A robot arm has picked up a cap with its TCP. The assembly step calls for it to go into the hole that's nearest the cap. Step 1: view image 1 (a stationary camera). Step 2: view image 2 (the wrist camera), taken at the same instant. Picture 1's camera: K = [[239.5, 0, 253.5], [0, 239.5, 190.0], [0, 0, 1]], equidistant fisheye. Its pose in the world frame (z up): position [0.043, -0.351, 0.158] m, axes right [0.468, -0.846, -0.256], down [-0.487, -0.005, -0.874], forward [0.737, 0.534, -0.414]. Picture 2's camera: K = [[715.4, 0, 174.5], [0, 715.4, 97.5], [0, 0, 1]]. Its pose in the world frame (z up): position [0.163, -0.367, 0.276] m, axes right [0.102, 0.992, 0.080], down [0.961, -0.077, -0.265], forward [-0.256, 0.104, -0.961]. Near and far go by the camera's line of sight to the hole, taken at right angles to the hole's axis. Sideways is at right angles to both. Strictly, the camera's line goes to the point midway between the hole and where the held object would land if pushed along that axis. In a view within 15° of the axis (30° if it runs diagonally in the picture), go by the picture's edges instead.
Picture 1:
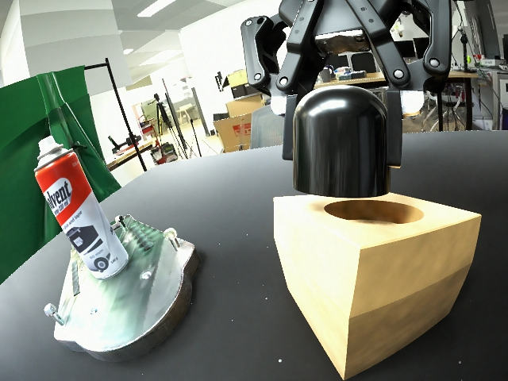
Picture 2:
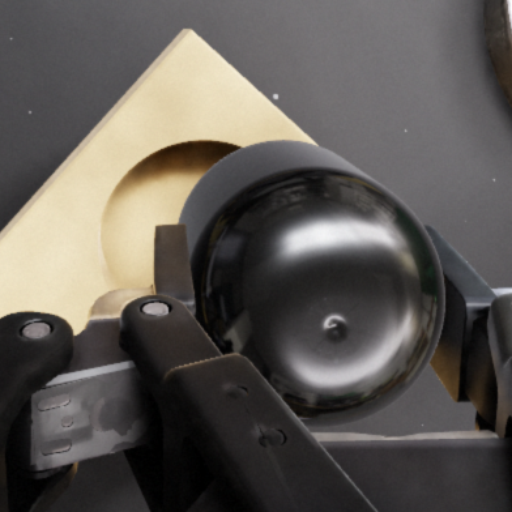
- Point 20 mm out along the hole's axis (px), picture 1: [376, 171]
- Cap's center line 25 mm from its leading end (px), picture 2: [302, 277]
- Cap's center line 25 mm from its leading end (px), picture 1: [342, 140]
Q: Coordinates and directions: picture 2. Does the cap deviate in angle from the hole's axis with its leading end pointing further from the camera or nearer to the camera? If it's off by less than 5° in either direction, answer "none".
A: none
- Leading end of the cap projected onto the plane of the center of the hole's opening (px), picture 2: [272, 232]
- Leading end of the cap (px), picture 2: [281, 245]
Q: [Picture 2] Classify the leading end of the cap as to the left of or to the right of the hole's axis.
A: Right
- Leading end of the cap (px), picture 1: [341, 187]
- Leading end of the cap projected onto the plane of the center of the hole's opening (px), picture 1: [340, 207]
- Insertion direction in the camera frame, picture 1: [0.02, 0.99, 0.15]
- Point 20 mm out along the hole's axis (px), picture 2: [210, 269]
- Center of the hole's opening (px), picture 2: [202, 243]
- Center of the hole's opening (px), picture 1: [374, 209]
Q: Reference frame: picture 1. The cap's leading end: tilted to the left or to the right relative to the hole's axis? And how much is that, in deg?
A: Left, 1°
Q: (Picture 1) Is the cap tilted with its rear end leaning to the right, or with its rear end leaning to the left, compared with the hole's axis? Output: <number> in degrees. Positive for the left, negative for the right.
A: -1
